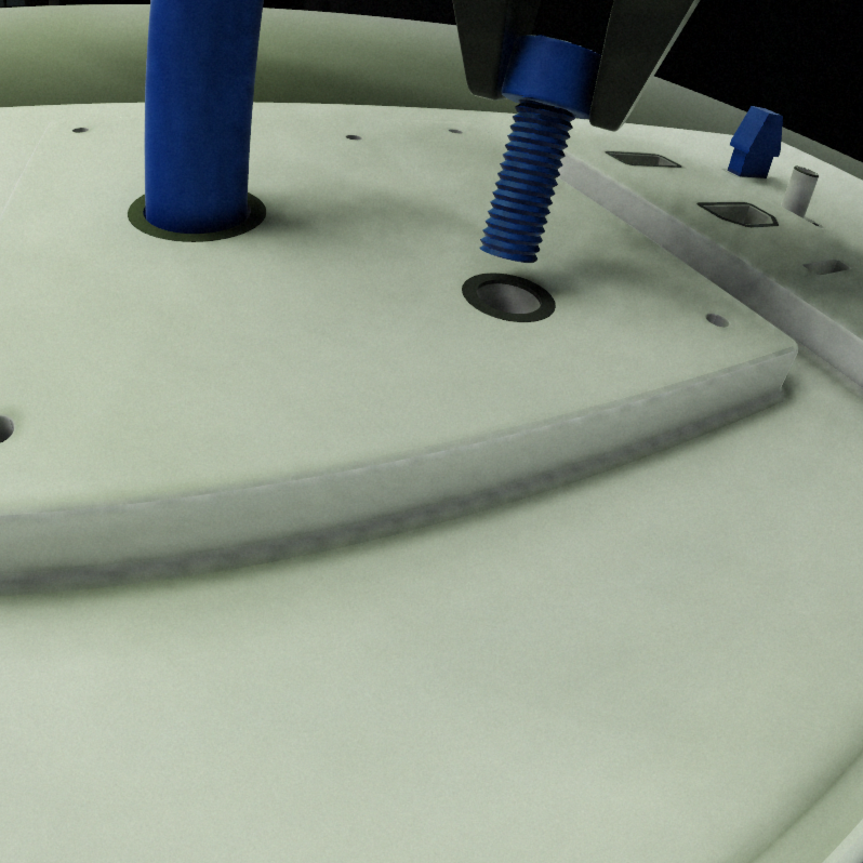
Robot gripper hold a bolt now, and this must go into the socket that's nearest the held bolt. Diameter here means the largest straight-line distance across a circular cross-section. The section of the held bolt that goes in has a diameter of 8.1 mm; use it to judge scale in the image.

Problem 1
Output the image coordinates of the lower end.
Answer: (507, 254)
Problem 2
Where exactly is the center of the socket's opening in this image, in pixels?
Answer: (509, 296)
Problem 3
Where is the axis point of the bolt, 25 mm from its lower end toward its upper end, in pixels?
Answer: (555, 73)
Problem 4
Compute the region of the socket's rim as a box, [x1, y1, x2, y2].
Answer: [476, 279, 541, 313]
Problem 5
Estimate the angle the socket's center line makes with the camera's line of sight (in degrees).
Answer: 62 deg
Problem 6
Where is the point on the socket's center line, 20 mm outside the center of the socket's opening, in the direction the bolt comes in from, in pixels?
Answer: (541, 153)
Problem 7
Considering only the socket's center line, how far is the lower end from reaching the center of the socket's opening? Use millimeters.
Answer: 4.8 mm
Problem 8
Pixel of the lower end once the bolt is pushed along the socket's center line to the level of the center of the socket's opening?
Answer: (500, 285)
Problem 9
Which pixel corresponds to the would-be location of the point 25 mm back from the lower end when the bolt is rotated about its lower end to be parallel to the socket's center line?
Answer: (548, 70)
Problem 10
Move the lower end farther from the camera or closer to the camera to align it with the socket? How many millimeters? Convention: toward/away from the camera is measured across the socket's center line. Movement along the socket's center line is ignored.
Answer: Closer, 2.4 mm
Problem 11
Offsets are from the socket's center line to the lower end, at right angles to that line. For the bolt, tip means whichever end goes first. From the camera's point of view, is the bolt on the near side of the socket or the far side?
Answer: The far side.
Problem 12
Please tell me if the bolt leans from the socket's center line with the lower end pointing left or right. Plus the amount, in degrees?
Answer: Left, 2 deg
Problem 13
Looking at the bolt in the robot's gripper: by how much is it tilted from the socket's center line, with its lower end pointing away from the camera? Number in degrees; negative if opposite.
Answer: -16
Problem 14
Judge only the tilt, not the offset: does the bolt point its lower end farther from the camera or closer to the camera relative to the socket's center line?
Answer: Closer
